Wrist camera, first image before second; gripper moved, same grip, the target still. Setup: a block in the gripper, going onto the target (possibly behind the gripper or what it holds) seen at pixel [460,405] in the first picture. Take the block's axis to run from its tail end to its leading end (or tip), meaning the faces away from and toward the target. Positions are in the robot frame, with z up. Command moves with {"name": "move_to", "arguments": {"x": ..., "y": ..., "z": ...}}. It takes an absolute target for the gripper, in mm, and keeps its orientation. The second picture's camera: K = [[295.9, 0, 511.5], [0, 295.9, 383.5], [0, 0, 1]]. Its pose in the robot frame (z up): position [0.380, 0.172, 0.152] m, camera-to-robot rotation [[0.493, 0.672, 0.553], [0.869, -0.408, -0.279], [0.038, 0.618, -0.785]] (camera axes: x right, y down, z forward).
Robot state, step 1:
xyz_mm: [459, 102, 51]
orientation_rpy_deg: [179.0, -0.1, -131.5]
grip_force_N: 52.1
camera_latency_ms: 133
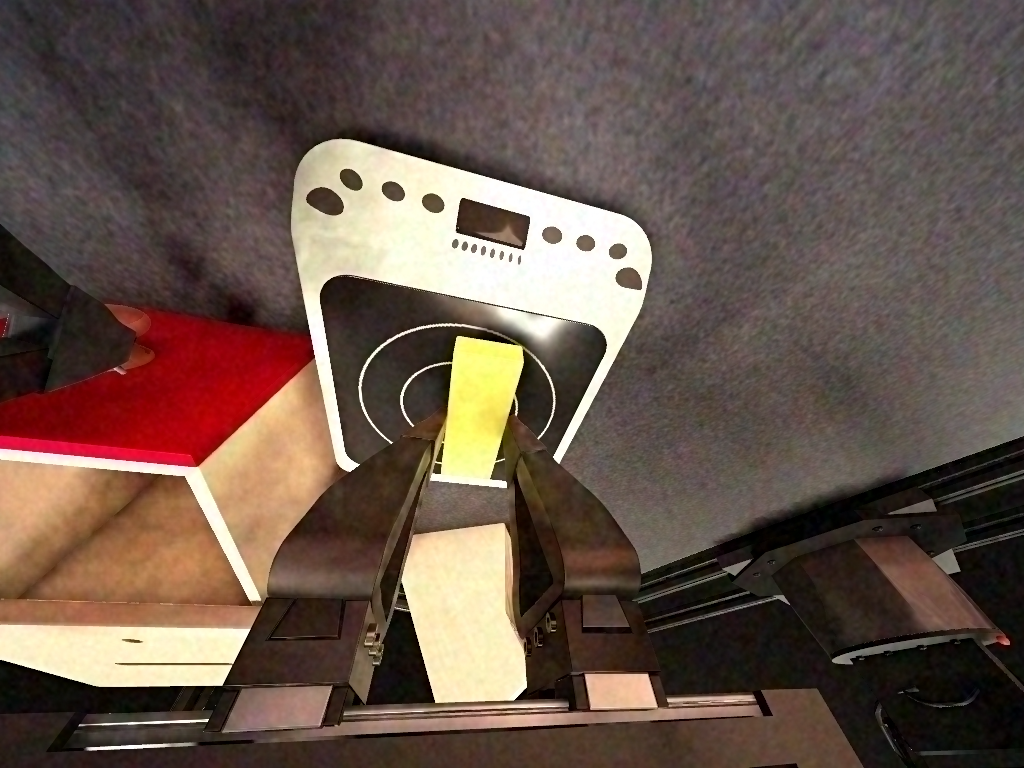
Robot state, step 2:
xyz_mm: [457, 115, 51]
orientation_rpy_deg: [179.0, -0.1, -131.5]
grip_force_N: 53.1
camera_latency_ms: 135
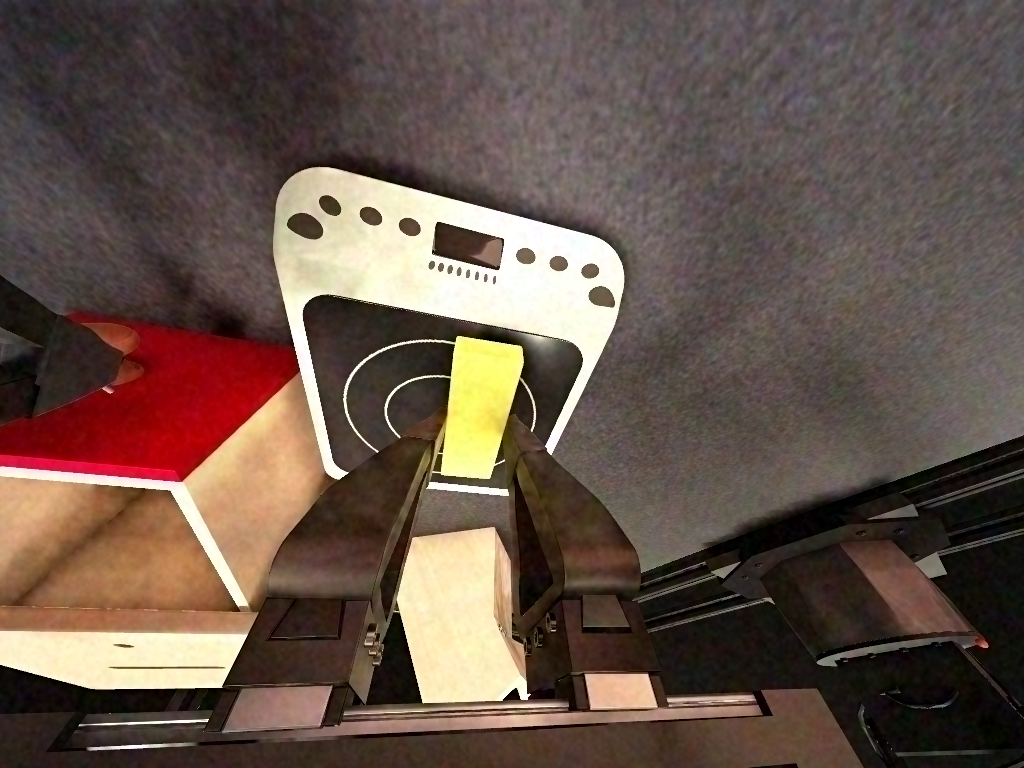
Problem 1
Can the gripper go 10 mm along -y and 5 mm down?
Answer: {"name": "move_to", "arguments": {"x": 457, "y": 105, "z": 46}}
